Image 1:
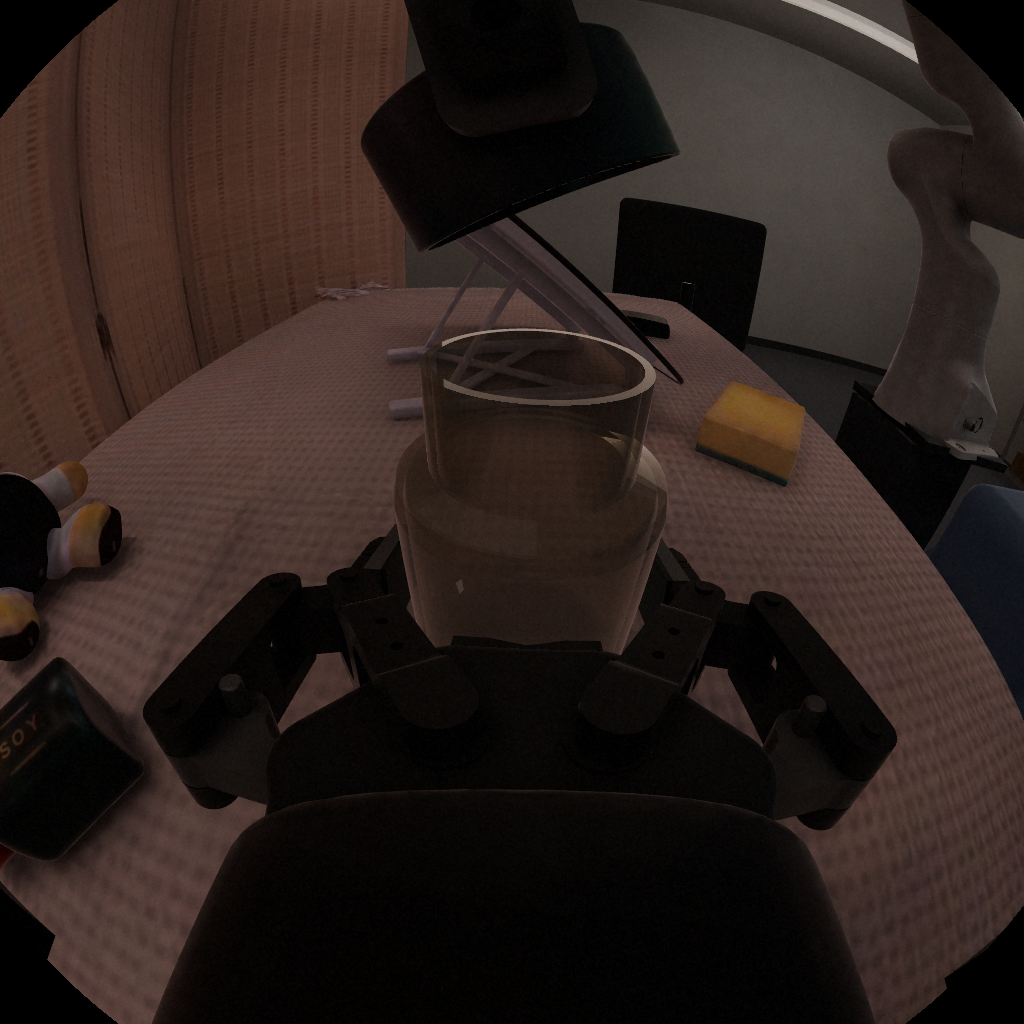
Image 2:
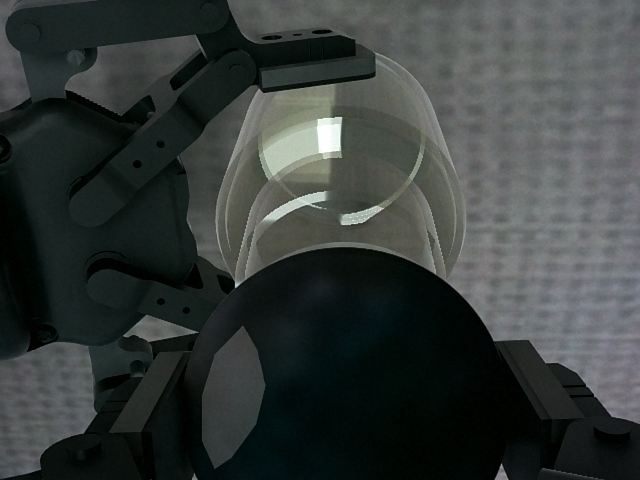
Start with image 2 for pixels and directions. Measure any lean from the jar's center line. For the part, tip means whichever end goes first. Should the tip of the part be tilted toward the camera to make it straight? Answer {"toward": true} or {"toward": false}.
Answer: {"toward": true}
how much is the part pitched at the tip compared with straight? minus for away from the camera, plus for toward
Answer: -26.0°
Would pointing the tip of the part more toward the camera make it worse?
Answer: No
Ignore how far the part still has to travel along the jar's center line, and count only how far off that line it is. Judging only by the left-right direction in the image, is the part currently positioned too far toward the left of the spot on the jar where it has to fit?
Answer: No
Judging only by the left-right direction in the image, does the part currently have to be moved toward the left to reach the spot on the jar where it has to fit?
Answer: Yes
